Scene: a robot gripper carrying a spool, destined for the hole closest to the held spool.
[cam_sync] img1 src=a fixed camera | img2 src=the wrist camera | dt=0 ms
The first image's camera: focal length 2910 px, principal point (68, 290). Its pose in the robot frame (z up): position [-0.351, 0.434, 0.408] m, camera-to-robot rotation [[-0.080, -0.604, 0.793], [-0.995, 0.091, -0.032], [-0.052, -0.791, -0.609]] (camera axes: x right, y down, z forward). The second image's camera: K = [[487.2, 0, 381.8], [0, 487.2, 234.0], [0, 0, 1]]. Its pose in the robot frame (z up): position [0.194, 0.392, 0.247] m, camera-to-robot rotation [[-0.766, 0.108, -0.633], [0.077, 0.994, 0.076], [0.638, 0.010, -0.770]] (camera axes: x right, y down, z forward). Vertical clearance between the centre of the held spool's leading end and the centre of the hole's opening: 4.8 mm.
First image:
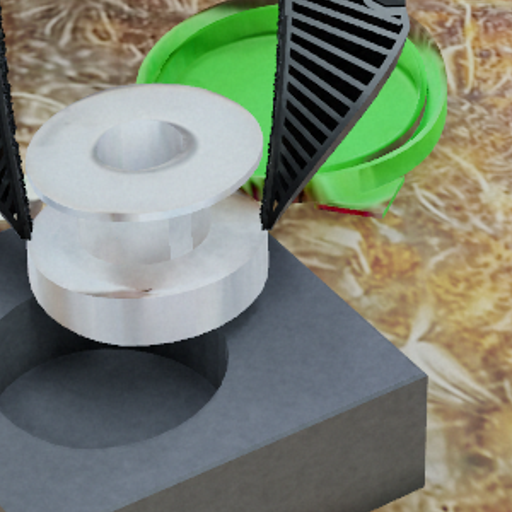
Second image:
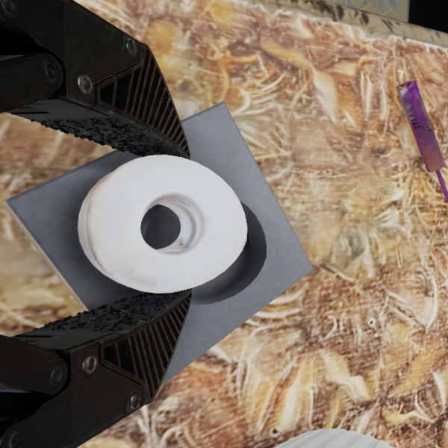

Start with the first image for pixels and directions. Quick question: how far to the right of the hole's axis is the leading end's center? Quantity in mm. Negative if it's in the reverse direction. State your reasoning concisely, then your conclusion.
Leading end at (144, 272), hole at (99, 361)
Gap along the axis ≈ 4.8 mm
Pushed straight in, it lands at (144, 290)
Its miss has a component of 48.7 px to the right
Scale that way ≈ 4.77 px/mm
Offset = 48.7 / 4.77 = 10.2 mm
Final answer: 10.2

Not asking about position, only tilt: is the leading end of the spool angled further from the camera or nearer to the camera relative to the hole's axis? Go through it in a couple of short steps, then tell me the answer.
If it were straight, the spool would be seen about 53° from end-on
It's seen about 57° from end-on
Its tail end leans 57 - 53 = 4° further from the camera, so its leading end points nearer to the camera
Final answer: nearer

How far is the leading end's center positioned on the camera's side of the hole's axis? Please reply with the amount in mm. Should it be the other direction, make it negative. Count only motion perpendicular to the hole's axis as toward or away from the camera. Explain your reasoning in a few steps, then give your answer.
The first image: leading end at (144, 272), hole at (99, 361)
The second image: leading end at (156, 227), hole at (209, 248)
Let g be the gap along the axis, d the offset away from the first image's camera, and s the offset to the right in the first image
s ≈ 10.2 mm
In the first image it looks 18.4 mm out along the axis: 0.78 g + 0.63 d - 0.01 s = 18.4
In the second image it looks -21.4 mm out along the axis: 0.35 g - 0.93 d - 0.14 s = -21.4
Solving: g = 4.9 mm, d = 23.3 mm
Final answer: -23.3
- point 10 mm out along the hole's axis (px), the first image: (97, 323)
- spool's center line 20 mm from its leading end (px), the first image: (140, 192)
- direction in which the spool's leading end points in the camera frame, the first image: [0.05, 0.83, 0.55]
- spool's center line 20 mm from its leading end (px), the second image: (167, 227)
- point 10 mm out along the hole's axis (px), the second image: (218, 249)
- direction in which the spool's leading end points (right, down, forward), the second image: [-0.58, -0.01, 0.81]
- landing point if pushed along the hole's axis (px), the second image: (153, 227)

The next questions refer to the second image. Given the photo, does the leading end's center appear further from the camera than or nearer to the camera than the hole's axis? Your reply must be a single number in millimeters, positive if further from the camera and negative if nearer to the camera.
-24.2

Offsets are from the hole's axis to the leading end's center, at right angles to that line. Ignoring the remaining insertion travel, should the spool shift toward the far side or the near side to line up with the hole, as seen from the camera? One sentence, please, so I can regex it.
It should shift toward the far side.
